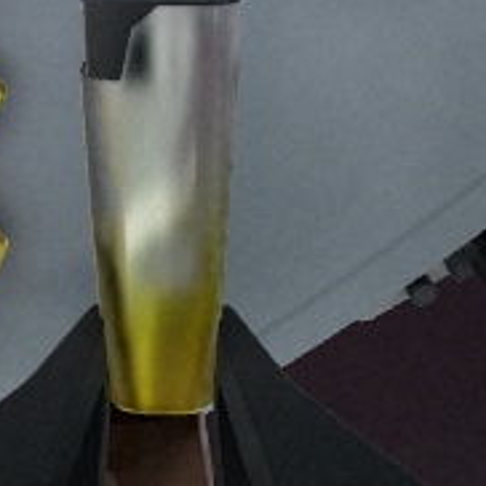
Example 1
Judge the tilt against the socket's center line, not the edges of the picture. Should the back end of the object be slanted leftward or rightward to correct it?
It should be slanted leftward.

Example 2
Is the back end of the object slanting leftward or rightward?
It slants rightward.

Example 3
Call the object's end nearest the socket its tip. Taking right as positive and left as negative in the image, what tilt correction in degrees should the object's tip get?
6°

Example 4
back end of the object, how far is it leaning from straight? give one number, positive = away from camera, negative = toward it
-10°

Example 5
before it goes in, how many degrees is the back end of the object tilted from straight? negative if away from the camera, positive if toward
+10°

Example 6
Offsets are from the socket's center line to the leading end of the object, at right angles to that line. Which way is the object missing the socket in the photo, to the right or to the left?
It's missing it to the right.

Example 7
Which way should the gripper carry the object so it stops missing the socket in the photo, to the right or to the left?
It should carry it to the left.

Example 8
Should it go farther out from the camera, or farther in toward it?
Farther out from the camera, 4.8 mm.

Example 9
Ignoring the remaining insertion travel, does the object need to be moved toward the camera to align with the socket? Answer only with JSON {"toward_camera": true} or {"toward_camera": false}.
{"toward_camera": false}

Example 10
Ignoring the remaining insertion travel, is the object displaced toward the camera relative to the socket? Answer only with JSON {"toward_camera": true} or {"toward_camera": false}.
{"toward_camera": true}
